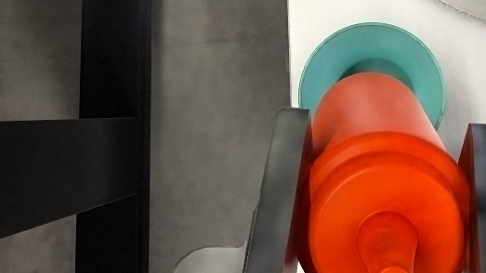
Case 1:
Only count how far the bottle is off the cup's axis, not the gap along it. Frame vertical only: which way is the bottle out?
Toward the bottom

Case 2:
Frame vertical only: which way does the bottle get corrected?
Toward the top

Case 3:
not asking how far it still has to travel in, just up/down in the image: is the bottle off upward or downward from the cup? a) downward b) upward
a

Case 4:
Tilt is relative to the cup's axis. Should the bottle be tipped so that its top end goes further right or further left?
left

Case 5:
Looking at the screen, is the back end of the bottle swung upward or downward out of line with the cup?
downward

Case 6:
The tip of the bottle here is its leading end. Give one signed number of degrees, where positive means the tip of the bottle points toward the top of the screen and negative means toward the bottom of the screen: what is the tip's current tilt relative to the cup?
11

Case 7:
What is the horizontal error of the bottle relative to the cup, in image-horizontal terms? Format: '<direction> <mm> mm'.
left 0.7 mm

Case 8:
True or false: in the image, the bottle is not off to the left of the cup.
False

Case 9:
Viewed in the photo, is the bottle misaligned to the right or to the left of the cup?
Left
